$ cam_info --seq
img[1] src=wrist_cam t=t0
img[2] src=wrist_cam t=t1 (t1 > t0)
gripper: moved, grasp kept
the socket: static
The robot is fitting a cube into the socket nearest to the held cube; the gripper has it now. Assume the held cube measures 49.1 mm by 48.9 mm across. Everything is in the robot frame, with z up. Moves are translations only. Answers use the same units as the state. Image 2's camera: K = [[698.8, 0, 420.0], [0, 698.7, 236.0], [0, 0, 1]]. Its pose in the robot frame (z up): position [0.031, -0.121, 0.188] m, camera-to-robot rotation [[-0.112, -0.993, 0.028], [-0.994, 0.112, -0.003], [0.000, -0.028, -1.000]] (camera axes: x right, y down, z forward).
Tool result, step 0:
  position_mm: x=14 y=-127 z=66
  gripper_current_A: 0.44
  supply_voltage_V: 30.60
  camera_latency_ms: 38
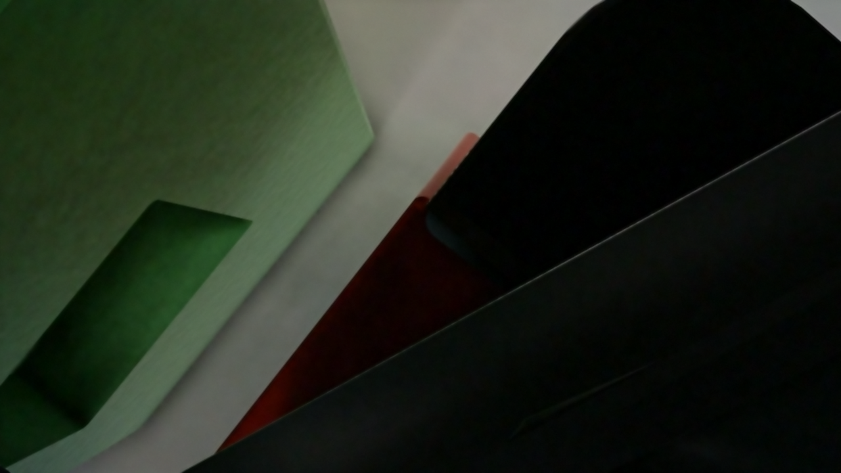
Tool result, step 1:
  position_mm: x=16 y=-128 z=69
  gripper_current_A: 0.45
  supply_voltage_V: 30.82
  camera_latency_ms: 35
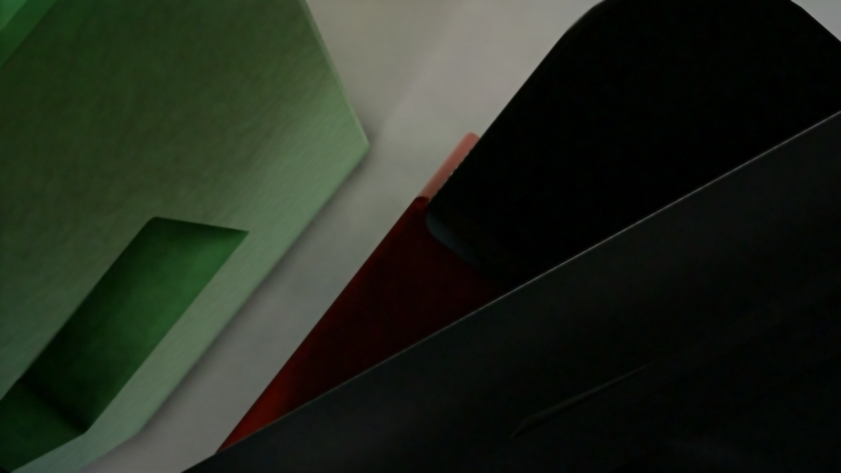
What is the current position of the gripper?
x=16 y=-128 z=69
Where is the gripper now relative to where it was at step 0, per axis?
x=2 y=-1 z=3
